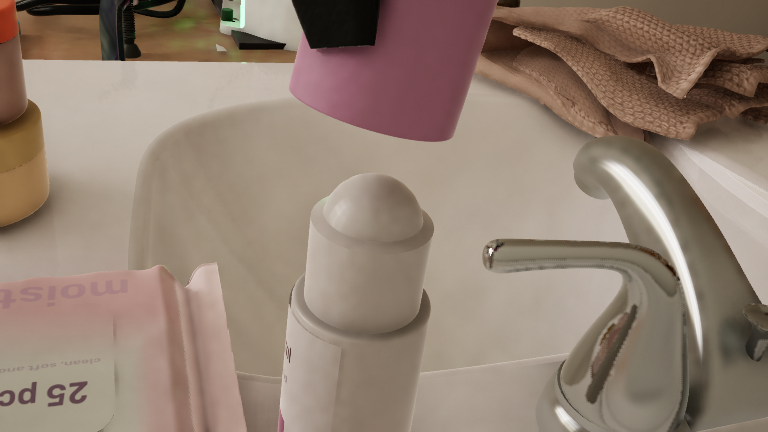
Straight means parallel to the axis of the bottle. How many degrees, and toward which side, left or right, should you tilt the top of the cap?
9 degrees, left
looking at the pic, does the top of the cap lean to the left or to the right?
right
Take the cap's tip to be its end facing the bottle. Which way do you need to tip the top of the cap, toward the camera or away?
toward
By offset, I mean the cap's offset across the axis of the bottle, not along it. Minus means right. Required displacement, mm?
-3 mm
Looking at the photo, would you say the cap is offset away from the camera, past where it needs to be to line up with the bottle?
No
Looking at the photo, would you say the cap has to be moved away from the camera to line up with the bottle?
Yes
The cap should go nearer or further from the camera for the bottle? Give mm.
Further, 7 mm.
